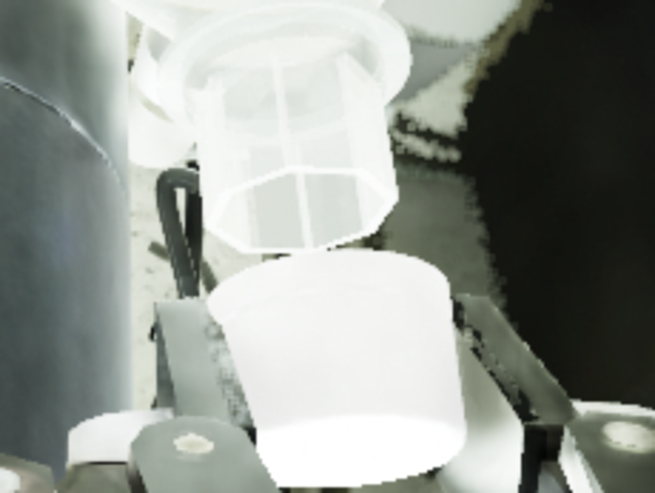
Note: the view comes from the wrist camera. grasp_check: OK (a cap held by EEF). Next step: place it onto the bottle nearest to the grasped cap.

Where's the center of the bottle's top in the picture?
(300, 213)
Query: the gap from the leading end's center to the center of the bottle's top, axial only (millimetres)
10.8 mm
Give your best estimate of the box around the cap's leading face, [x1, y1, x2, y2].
[205, 248, 447, 342]
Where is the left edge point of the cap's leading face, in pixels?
(206, 311)
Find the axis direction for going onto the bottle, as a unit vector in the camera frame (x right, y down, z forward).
[-0.05, -0.89, 0.46]
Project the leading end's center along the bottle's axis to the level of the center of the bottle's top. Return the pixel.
(314, 221)
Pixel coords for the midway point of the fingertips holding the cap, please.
(315, 371)
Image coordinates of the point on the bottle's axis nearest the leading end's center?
(310, 292)
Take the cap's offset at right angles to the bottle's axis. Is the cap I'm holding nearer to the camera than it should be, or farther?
It's farther than it should be.
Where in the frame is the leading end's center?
(325, 299)
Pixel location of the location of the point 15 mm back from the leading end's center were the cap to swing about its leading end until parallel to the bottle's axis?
(341, 416)
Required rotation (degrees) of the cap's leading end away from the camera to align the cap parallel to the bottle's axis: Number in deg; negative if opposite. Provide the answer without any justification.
1
